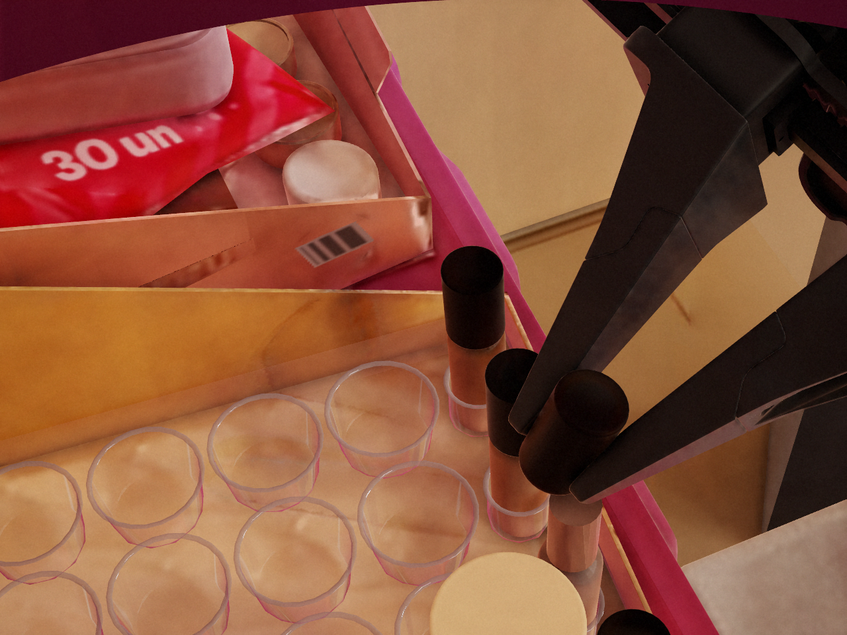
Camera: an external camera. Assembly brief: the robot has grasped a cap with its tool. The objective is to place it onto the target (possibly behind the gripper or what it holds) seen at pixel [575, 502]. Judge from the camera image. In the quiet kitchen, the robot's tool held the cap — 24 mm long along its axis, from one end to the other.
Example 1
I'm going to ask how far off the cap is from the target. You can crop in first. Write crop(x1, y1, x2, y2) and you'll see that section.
crop(440, 360, 670, 590)
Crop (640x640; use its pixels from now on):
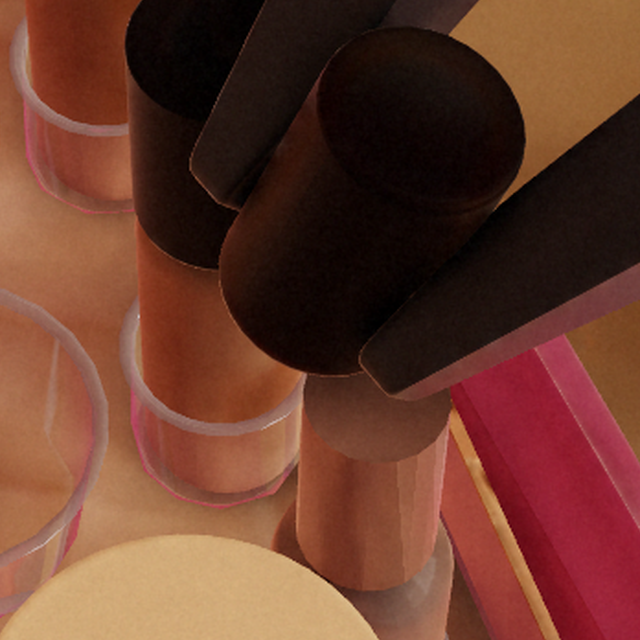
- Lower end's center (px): [314, 288]
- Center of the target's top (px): [376, 397]
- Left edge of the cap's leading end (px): [215, 265]
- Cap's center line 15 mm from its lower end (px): [380, 184]
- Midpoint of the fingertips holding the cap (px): [287, 274]
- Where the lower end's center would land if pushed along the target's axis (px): [309, 381]
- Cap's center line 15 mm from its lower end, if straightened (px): [320, 174]
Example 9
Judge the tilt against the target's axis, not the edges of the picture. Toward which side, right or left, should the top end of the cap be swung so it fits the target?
left
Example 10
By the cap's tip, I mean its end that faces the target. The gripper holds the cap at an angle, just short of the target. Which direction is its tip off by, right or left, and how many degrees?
Left, 16 degrees
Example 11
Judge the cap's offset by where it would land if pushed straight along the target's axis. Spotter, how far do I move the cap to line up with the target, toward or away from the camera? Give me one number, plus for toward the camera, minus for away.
+0.9 mm
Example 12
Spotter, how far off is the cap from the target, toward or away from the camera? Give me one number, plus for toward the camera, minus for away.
-0.9 mm
